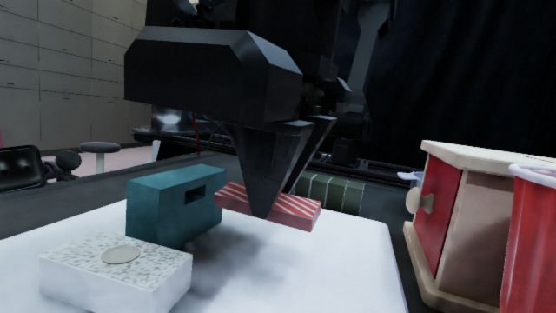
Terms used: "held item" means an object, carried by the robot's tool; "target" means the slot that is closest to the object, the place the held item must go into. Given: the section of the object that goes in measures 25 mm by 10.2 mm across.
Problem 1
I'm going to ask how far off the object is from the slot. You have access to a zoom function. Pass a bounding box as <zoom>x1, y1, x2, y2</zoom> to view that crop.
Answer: <zoom>140, 100, 350, 310</zoom>
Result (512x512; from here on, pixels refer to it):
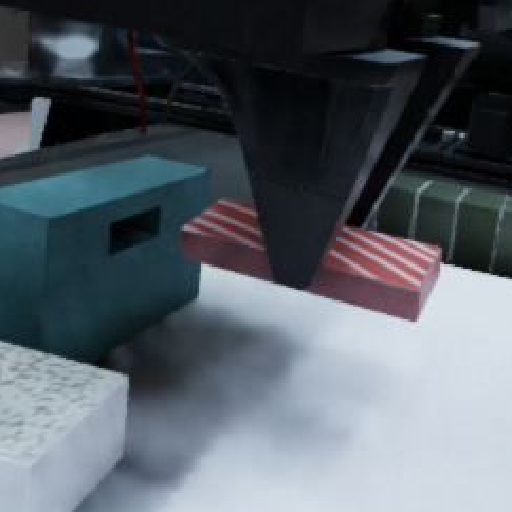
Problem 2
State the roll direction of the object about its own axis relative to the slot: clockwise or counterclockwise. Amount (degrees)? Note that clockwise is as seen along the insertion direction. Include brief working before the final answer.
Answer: Across its leading end, its midline runs from (201, 211) to (203, 239)
Matched to the slot, that would run from (203, 210) to (201, 240)
So it's rolled about 13° counterclockwise
So: Counterclockwise, 13°
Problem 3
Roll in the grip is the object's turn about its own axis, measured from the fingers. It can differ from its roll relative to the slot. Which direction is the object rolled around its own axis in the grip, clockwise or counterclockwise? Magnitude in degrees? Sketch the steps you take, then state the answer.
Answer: Across its leading end, its midline runs from (201, 211) to (203, 239)
Square in the fingers, that would run from (203, 210) to (201, 240)
So it's rolled about 9° counterclockwise
So: Counterclockwise, 9°
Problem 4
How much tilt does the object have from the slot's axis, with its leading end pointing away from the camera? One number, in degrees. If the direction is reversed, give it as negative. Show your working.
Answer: If it were straight, the object would be seen about 61° from end-on
It's seen about 59° from end-on
Its rear end leans 61 - 59 = 2° toward the camera, so its leading end points away from the camera
So: +2
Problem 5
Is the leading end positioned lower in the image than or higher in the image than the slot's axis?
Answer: Higher
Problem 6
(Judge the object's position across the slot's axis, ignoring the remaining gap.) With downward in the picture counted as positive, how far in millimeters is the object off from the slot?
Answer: -6.6 mm
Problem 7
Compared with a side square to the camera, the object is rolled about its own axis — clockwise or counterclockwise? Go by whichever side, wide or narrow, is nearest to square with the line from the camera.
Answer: Counterclockwise
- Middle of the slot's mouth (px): (136, 229)
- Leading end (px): (202, 225)
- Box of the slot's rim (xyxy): [108, 205, 161, 256]
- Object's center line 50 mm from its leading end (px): (346, 262)
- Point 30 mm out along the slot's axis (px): (214, 251)
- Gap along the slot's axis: 22.5 mm
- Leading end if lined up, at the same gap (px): (194, 245)
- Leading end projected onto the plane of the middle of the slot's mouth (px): (144, 210)
